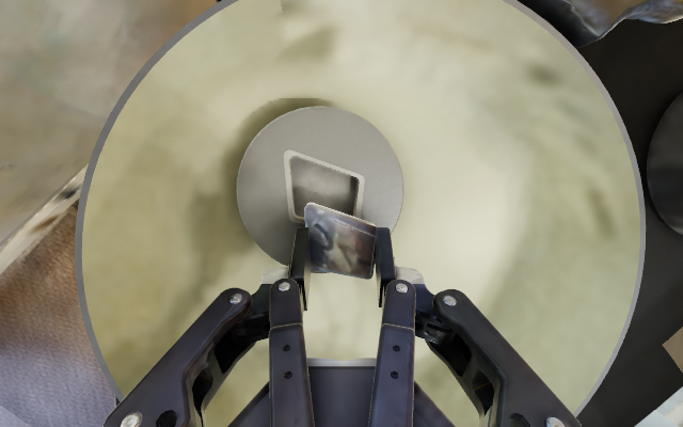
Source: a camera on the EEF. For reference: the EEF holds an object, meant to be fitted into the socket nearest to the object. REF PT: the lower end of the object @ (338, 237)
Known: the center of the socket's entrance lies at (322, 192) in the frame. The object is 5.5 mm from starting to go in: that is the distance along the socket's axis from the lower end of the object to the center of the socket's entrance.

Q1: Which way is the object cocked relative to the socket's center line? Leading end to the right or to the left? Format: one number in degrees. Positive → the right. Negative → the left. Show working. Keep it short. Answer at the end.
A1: Leading end at (338, 237)
10 mm back along its center line: (339, 241)
If it were straight, that would be at (340, 241)
The difference has a component of 1.1 px to the left
At about 1.82 px/mm, that's 1.1 / 1.82 = 0.6 mm
Its rear end leans asin(0.6 / 10) = 3° that way, so its leading end points to the right
Answer: 3
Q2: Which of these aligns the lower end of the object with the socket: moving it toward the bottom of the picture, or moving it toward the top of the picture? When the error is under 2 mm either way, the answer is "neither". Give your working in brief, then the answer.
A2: Leading end at (338, 237), socket at (322, 192)
Gap along the axis ≈ 5.5 mm
Pushed straight in, it lands at (337, 235)
Its miss has a component of 42.9 px toward the bottom of the picture
Scale that way ≈ 1.68 px/mm
Offset = 42.9 / 1.68 = 25.5 mm
Answer: Up
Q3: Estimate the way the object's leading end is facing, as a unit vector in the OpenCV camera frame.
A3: [-0.03, -0.13, 0.99]
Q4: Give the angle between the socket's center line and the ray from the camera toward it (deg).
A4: 5
